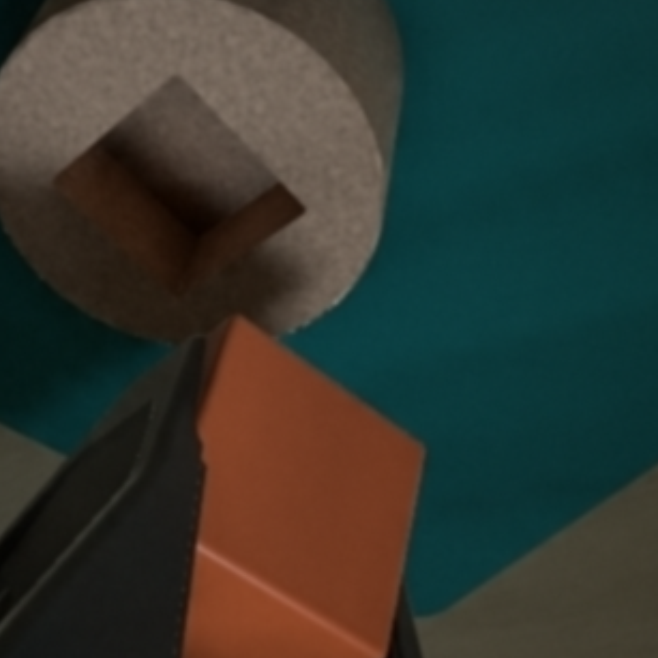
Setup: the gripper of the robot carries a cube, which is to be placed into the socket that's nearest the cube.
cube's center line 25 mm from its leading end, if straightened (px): [222, 590]
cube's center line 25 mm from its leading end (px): [207, 598]

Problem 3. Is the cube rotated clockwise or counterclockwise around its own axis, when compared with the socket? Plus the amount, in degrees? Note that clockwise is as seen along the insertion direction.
counterclockwise, 9°

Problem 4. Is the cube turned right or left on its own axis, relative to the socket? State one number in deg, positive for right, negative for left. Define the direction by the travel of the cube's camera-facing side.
-9
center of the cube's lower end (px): [259, 429]
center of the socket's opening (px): [176, 195]

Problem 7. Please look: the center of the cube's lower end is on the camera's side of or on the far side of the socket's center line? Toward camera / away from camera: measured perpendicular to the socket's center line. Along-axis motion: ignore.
camera's side

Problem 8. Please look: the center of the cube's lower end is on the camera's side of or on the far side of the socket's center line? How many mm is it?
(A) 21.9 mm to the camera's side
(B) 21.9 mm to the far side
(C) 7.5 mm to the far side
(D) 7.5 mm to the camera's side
D
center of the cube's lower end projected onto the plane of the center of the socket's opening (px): [313, 196]
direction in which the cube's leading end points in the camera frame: [0.28, -0.78, 0.56]

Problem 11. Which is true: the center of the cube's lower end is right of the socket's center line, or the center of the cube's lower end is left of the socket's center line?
right

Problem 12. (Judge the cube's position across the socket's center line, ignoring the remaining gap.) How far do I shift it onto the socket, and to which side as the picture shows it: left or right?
20.8 mm to the left

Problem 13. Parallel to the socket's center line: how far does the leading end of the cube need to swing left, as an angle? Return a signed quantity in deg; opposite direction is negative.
2
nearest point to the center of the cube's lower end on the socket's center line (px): [92, 418]

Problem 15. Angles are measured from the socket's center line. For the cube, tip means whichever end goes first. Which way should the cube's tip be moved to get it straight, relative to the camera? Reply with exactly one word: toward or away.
away

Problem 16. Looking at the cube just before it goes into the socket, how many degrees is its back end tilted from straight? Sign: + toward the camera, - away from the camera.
-6°
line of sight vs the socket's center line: 37°
